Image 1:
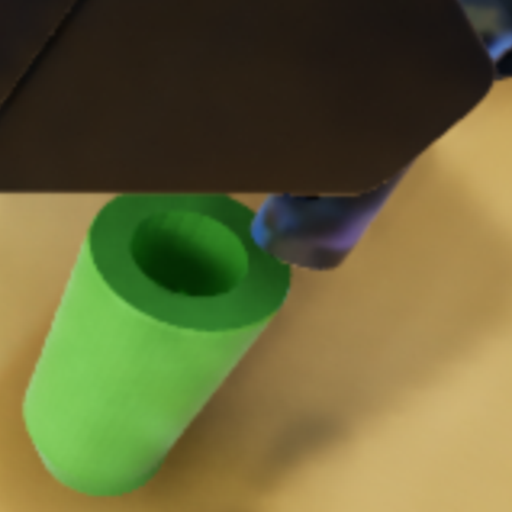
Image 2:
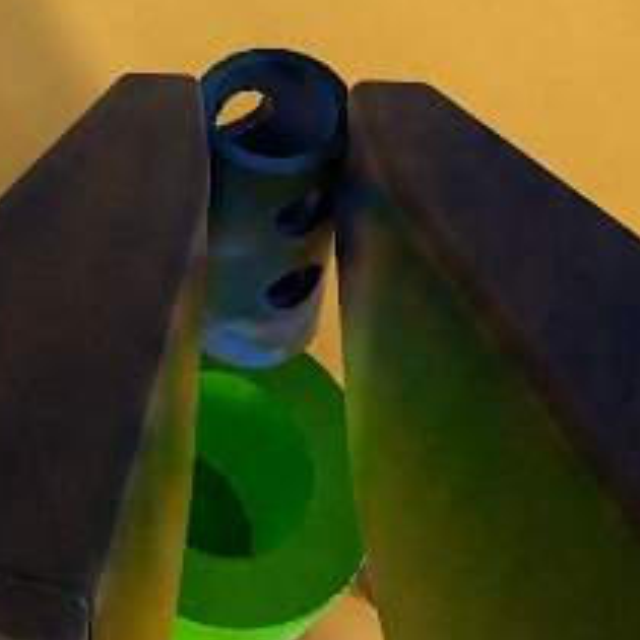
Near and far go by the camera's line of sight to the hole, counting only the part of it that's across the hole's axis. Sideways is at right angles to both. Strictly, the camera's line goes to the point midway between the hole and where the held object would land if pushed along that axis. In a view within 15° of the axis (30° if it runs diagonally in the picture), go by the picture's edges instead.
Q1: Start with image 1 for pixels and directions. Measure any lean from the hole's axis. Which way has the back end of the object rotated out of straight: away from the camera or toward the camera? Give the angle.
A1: Away from the camera, 16°

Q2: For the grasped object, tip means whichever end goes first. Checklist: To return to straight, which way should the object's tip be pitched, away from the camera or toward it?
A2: The tip should be pitched 16° away from the camera.

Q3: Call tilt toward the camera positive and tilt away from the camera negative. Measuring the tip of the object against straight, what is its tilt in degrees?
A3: +16°

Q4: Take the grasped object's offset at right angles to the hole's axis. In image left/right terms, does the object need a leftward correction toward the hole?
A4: Yes

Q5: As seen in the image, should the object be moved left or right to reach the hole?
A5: Left
